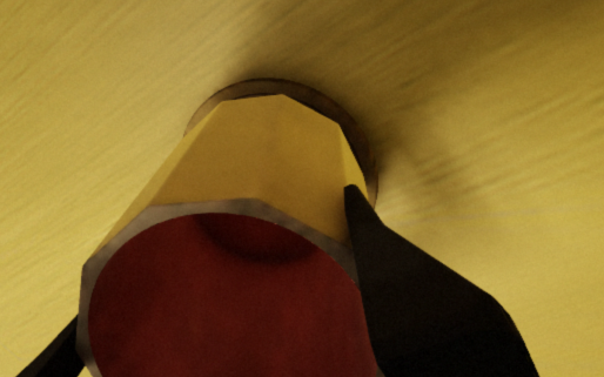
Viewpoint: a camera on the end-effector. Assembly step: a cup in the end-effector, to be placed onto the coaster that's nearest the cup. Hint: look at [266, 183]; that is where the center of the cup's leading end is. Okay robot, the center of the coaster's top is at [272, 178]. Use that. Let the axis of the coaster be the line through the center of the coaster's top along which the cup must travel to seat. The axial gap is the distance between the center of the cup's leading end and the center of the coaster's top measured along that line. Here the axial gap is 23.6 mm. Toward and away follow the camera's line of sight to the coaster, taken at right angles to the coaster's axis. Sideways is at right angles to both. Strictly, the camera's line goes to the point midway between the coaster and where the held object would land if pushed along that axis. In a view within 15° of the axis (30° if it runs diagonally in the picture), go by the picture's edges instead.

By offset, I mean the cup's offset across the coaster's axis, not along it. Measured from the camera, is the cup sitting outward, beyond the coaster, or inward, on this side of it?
Inward

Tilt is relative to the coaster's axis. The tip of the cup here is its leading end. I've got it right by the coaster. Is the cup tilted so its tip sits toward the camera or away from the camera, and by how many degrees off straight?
Tip away from the camera, 9°

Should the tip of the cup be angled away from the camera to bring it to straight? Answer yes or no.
no

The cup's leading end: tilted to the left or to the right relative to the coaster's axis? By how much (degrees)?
7° left

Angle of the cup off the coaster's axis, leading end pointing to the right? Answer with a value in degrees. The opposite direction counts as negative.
-7

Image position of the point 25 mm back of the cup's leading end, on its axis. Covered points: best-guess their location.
[260, 209]

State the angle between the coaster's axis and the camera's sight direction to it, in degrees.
32

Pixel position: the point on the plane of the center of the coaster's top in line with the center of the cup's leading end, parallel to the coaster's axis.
[280, 160]

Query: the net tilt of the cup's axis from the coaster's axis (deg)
12
